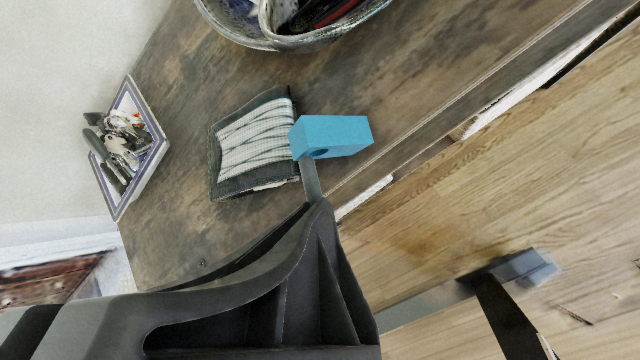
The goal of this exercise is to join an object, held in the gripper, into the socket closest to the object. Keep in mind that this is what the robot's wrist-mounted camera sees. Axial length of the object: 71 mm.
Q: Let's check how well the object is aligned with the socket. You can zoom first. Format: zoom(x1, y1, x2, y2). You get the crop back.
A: zoom(240, 120, 340, 220)
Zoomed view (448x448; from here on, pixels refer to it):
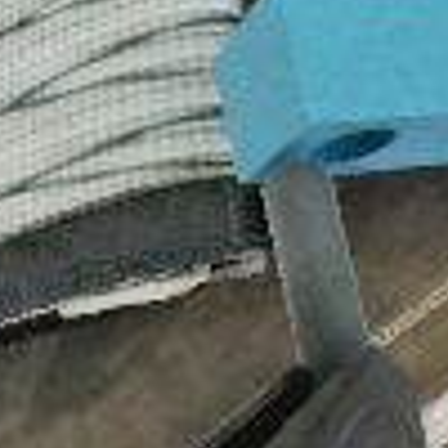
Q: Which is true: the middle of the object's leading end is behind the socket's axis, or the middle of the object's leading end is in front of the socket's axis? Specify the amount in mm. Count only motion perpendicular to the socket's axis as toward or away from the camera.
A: Unclear from this view: somewhere between 13.0 mm in front and 1.0 mm in front. I'd look again from closer, or from another side.
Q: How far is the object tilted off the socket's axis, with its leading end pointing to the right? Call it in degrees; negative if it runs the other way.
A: 0.4
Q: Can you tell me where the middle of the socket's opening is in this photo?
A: (350, 147)
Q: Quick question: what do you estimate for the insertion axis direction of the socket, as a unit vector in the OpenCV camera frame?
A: [-0.24, -0.96, 0.14]
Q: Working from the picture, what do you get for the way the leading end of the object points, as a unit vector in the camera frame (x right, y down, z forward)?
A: [-0.23, -0.96, 0.14]
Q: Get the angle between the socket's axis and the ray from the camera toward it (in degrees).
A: 74.8
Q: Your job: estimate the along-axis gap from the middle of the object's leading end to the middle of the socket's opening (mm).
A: 2.5
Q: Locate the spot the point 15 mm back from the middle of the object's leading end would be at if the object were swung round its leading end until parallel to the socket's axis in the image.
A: (316, 264)
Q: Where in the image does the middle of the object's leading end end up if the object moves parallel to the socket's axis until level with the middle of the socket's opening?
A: (289, 154)
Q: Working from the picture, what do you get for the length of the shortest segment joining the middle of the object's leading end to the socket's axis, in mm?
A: 10.3
